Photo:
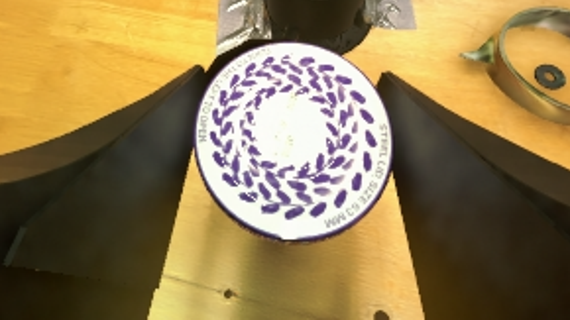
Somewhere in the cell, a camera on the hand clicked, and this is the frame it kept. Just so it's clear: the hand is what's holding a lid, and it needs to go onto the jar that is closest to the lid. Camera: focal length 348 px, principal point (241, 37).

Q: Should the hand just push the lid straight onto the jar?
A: No. Tilt the lid's upper end 2 deg down in the image, pivoting on its bottom. Move the lid 0.72 cm left and 1.21 cm up in the image. Then slide it straight on.

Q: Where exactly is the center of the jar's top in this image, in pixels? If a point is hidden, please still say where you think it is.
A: (268, 106)

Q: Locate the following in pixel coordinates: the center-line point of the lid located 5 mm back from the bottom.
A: (289, 130)

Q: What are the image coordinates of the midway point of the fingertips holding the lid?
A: (285, 74)

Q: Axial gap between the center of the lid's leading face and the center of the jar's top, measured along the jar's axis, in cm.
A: Can't tell exactly at this size: about 0.00 to 1.40 cm. A closer look would help.

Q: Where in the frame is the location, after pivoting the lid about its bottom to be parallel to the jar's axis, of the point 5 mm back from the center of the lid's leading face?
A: (289, 130)

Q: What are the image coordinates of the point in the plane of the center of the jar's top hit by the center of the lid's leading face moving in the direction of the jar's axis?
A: (289, 137)
